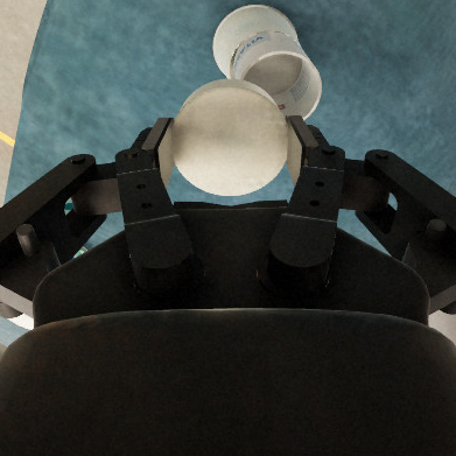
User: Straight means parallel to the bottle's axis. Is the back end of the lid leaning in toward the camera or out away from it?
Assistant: toward
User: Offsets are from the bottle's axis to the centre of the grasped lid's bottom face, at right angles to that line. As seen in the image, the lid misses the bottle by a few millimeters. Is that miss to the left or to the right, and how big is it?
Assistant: To the left, 30.3 mm
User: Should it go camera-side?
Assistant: Yes.
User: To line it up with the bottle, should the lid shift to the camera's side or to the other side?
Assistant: the camera's side
